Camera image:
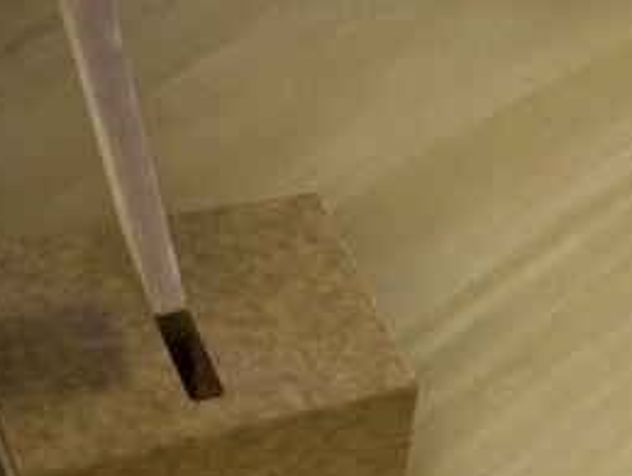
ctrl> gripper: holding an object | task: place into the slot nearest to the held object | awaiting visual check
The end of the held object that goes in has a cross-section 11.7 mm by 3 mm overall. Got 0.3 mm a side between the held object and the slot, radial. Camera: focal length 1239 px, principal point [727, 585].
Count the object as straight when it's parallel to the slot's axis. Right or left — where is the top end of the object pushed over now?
It is pushed over to the left.
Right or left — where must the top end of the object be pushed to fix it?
It must be pushed to the right.
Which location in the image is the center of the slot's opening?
[189, 354]
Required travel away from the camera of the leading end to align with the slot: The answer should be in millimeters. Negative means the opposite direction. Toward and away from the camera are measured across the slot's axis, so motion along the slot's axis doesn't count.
-2
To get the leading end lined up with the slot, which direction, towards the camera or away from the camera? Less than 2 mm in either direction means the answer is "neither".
towards
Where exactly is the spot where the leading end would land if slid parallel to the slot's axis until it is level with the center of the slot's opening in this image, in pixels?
[164, 337]
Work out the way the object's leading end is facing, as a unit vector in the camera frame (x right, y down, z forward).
[-0.22, 0.45, 0.86]
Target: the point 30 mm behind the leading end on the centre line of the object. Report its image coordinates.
[93, 35]
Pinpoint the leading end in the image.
[157, 280]
